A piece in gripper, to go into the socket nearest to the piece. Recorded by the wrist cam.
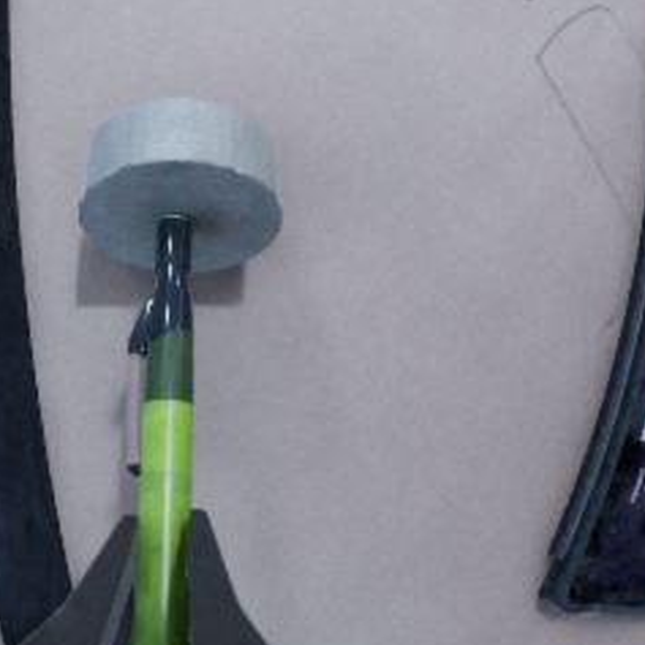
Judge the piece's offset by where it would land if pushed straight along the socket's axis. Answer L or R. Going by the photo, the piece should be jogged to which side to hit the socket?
R
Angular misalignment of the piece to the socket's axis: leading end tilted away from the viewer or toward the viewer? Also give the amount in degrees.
Toward, 1 deg
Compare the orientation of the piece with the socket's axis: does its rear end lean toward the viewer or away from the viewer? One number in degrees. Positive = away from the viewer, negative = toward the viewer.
1
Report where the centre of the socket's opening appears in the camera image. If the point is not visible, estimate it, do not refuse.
(180, 224)
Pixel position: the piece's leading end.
(174, 220)
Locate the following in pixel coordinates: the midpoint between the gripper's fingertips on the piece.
(164, 527)
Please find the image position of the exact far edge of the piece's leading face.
(174, 228)
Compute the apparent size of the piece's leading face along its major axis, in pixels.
30 px
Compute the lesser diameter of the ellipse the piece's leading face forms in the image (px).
16 px
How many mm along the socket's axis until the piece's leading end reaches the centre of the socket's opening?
0.1 mm
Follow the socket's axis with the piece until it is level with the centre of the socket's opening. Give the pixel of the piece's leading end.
(174, 220)
